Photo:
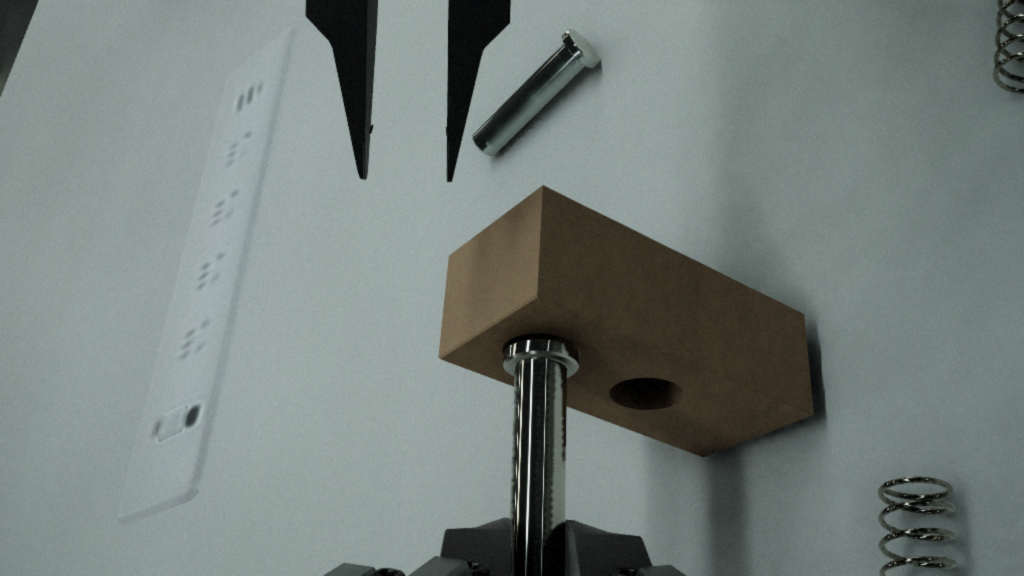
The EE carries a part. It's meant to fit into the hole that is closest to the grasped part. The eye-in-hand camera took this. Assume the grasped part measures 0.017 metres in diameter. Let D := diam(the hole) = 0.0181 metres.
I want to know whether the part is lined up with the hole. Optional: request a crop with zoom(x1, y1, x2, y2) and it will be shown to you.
zoom(350, 226, 700, 576)
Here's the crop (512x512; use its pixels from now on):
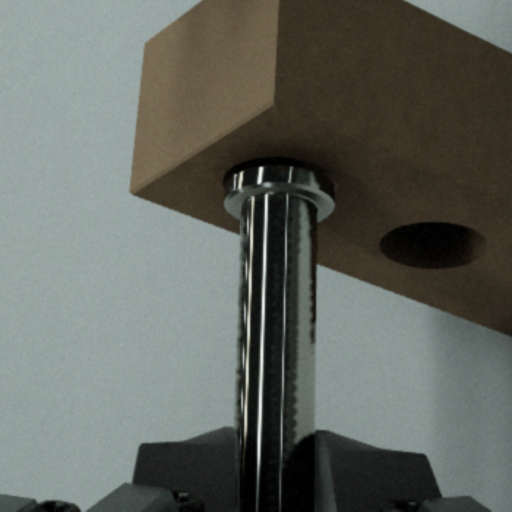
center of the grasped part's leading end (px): (279, 186)
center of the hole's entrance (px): (279, 184)
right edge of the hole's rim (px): (337, 187)
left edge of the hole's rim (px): (222, 181)
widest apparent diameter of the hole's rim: 115 px
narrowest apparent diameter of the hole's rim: 53 px
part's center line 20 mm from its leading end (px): (276, 309)
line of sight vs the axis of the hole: 62°
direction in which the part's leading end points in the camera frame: [0.03, -0.88, 0.46]
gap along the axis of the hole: 2.4 mm
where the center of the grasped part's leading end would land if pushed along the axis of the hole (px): (280, 172)
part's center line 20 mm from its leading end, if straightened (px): (273, 306)
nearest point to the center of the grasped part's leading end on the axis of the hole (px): (279, 198)
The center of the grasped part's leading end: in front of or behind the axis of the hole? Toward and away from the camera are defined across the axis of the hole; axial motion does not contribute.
in front
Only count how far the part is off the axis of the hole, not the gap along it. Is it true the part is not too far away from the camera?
Yes
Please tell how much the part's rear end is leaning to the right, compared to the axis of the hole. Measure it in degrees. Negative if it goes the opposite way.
1
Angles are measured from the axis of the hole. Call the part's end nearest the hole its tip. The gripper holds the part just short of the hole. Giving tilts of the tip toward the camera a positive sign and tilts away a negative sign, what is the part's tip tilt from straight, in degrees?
+4°
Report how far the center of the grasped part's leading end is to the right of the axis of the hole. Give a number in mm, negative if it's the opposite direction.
0.0
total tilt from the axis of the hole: 4°
